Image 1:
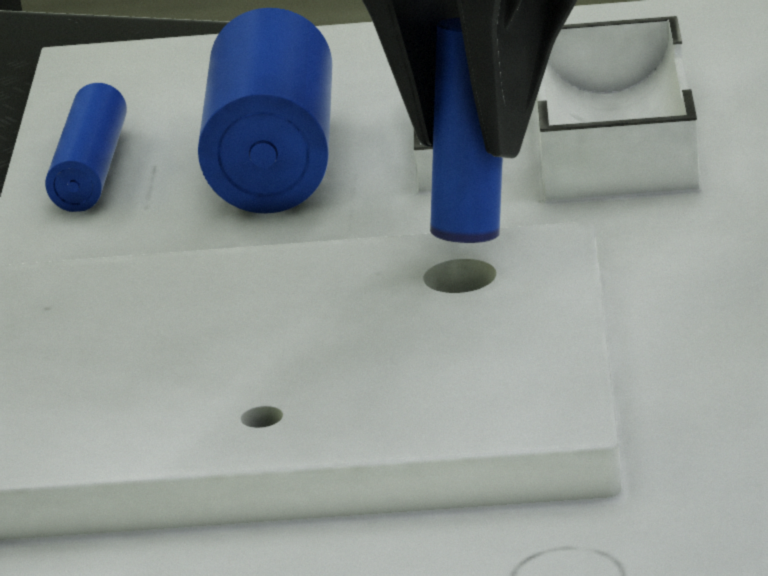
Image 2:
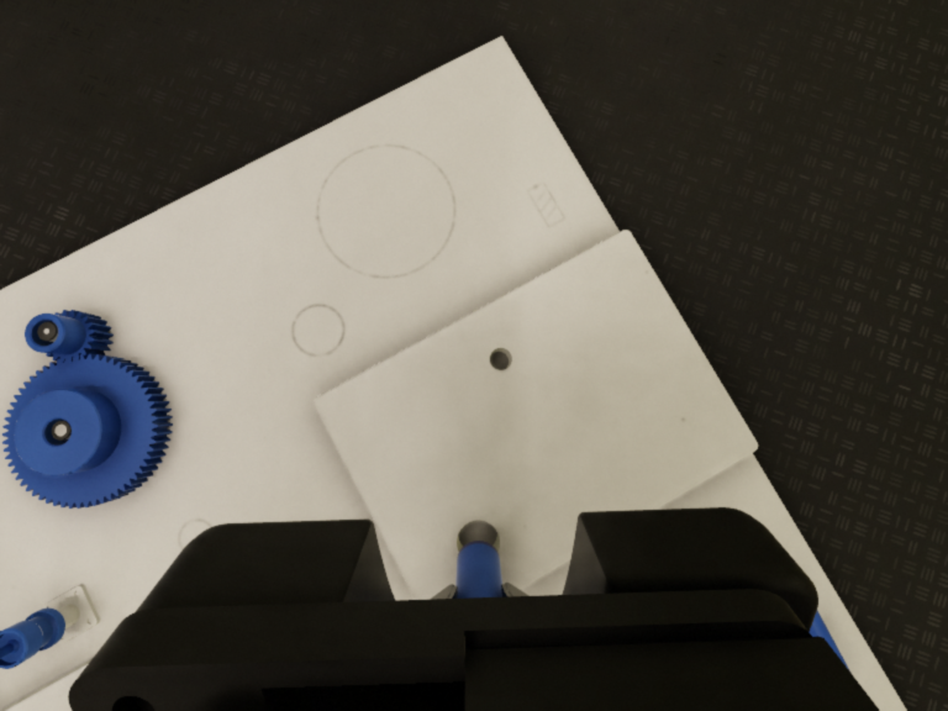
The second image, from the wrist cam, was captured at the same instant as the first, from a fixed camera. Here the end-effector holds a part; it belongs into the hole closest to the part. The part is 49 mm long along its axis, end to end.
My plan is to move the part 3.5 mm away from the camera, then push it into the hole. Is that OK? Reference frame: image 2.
No. That move goes the wrong way. Tilt the part's rear end 13 degrees towards the camera, pivoting on its leading end. Shift the part 3.5 mm towards the camera. Then push it straight in.
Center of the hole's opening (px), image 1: [459, 275]
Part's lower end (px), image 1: [464, 234]
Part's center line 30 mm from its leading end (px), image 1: [470, 107]
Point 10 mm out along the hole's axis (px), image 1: [456, 236]
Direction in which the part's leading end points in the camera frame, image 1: [-0.03, 0.96, 0.28]
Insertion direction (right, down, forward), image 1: [0.09, 0.88, 0.46]
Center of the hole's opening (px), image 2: [478, 542]
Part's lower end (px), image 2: [478, 559]
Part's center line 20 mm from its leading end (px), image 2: [479, 595]
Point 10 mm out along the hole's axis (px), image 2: [478, 551]
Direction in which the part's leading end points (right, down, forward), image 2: [0.00, -0.14, 0.99]
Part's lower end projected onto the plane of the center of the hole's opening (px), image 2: [477, 551]
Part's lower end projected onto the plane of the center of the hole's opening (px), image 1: [467, 268]
